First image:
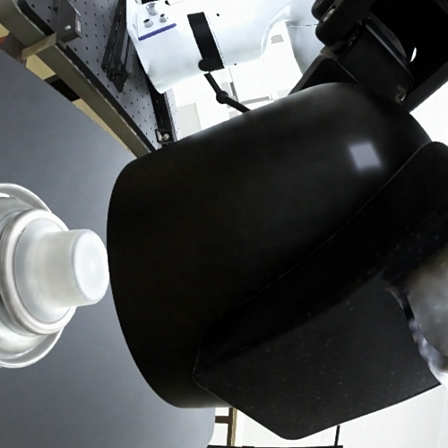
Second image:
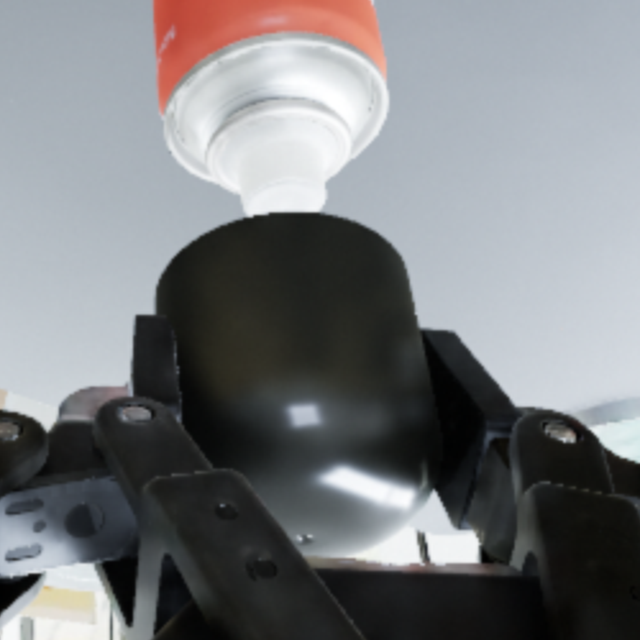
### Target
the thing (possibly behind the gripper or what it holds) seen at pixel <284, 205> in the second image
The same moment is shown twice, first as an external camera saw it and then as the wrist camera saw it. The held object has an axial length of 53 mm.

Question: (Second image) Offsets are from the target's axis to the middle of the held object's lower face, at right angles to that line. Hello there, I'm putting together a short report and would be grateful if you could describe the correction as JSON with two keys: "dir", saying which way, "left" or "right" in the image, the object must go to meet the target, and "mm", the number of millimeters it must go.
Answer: {"dir": "right", "mm": 3.5}

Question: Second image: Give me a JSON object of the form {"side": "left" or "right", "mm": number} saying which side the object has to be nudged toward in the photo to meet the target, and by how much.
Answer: {"side": "right", "mm": 3.5}

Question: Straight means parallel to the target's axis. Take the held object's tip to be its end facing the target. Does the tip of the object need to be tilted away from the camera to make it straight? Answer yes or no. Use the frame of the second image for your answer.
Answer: no

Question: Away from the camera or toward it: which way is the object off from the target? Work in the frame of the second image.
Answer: away

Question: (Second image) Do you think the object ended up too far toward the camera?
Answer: No

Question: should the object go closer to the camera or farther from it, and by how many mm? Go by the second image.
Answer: closer to the camera, 2.9 mm
